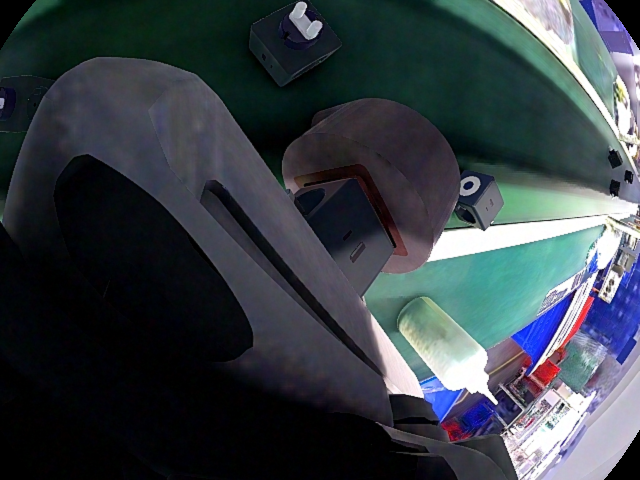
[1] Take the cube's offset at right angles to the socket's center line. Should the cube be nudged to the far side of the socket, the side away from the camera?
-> Yes

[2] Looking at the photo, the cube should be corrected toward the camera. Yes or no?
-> No
